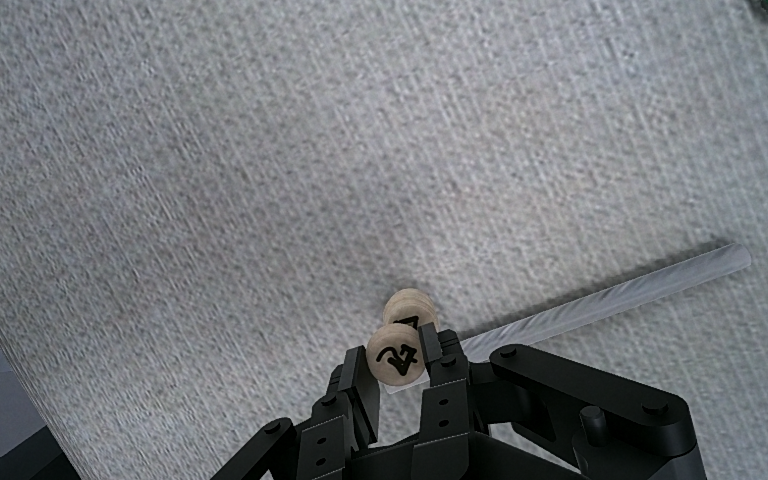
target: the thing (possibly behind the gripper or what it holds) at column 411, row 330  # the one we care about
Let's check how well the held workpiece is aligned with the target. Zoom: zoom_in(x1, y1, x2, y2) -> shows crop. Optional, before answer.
zoom_in(320, 280, 450, 410)
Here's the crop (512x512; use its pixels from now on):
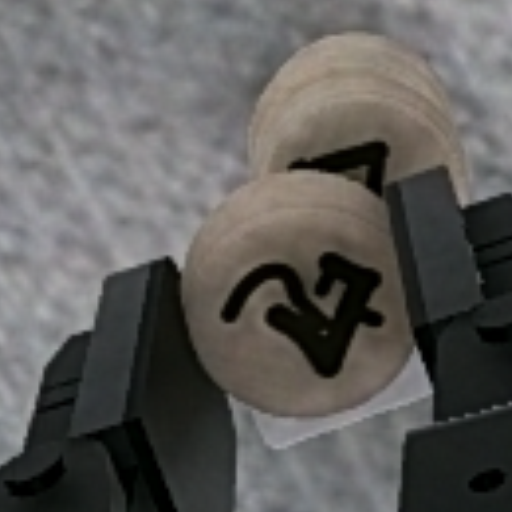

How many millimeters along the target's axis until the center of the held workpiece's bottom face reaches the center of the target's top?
16 mm

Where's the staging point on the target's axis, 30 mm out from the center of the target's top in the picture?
[366, 296]

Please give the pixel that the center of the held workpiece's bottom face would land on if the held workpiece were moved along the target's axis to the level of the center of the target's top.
[303, 217]

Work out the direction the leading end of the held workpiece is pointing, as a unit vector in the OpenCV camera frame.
[-0.01, -0.26, 0.97]

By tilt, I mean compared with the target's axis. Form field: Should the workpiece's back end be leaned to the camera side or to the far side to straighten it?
The back end should be leaned 7° to the camera side.

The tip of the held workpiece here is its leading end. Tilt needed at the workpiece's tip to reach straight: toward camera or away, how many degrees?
Away, 7°

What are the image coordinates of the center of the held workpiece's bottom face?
[301, 268]

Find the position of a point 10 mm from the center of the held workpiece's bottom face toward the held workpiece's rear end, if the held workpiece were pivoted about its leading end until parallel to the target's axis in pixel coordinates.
[300, 303]

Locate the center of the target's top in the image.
[360, 198]

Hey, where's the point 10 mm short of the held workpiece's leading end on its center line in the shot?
[304, 315]

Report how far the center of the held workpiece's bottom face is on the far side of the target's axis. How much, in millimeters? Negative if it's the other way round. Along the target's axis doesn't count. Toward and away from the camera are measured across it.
+2
